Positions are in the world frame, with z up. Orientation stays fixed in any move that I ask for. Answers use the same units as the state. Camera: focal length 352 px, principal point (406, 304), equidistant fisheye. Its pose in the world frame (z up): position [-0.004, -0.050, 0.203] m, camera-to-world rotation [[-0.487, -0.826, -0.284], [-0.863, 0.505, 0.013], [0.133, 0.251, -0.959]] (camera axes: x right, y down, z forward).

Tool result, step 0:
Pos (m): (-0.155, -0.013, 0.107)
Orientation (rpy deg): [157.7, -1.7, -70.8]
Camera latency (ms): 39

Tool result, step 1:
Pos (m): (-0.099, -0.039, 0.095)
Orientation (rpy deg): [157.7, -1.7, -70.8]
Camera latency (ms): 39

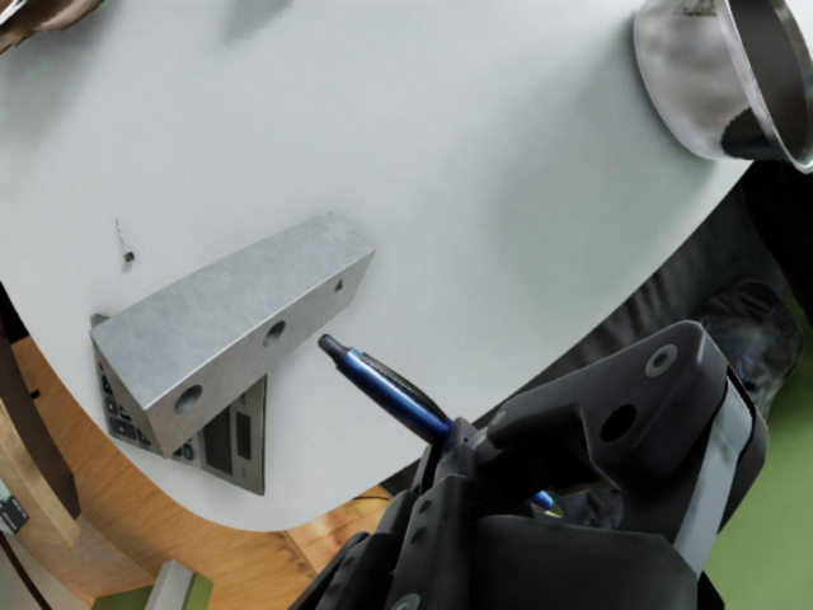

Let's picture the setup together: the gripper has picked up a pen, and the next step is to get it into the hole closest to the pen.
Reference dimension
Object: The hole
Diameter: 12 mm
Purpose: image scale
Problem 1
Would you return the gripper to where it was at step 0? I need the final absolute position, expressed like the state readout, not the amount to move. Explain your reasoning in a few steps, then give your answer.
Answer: Now at (-0.099, -0.039, 0.095)
Move by (-0.056, 0.026, 0.012)
x: -0.099 - 0.056 = -0.155
y: -0.039 + 0.026 = -0.013
z: 0.095 + 0.012 = 0.107
Answer: (-0.155, -0.013, 0.107)
